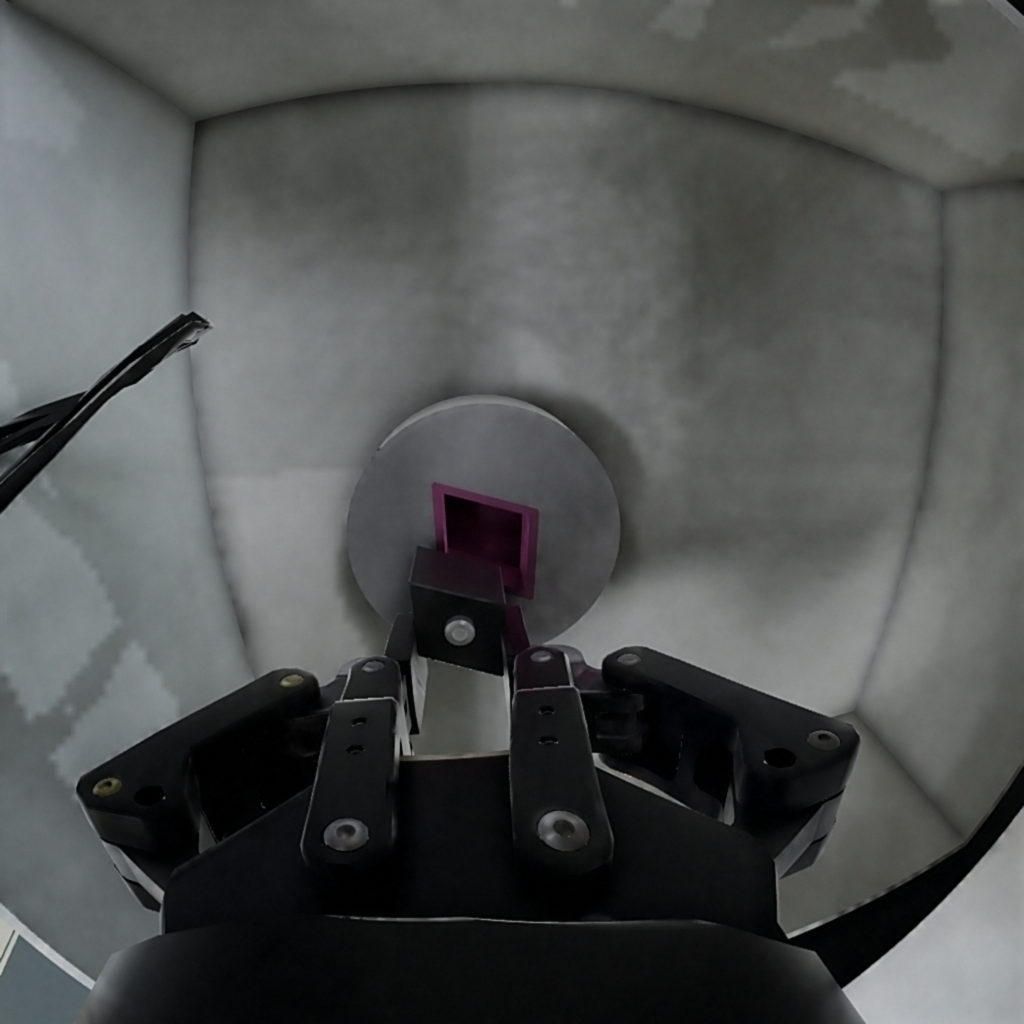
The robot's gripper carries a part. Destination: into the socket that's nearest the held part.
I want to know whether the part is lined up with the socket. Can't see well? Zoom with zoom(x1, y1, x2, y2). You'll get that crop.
zoom(250, 430, 550, 730)
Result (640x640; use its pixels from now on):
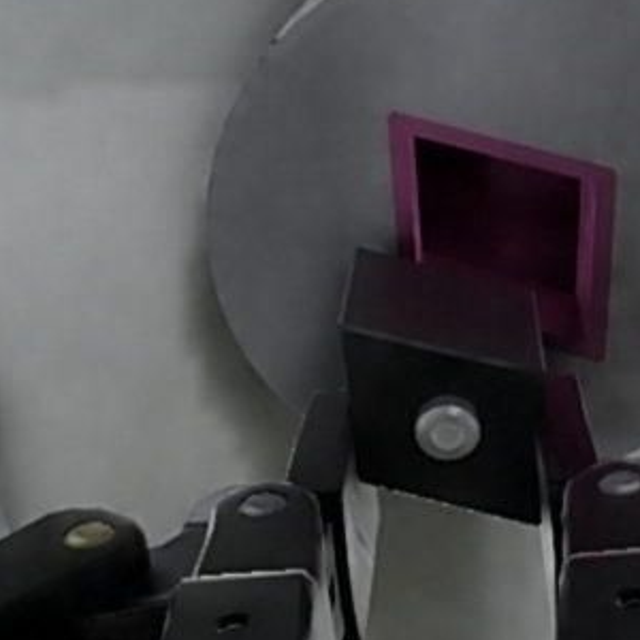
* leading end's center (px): (444, 343)
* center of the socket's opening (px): (501, 244)
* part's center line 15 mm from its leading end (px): (444, 394)
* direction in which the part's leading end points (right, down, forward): [-0.09, -0.32, 0.94]
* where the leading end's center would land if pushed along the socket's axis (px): (444, 329)

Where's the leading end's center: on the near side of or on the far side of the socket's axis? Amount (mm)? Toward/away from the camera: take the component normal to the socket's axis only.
14 mm to the far side

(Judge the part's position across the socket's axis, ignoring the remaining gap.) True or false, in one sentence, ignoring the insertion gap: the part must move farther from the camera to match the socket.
False, it must not move farther from the camera.
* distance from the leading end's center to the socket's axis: 16 mm
